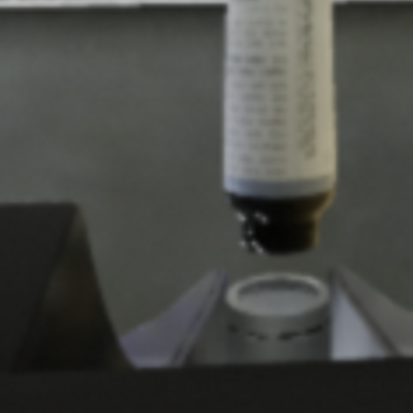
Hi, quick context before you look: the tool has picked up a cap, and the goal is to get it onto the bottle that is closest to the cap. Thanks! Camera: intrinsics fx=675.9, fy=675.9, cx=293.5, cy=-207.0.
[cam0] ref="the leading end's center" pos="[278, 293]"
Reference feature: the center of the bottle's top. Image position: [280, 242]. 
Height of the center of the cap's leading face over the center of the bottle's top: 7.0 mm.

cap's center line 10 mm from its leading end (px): [278, 354]
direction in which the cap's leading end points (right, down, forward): [-0.01, -0.95, 0.31]
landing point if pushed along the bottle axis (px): [278, 251]
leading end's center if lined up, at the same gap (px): [280, 281]
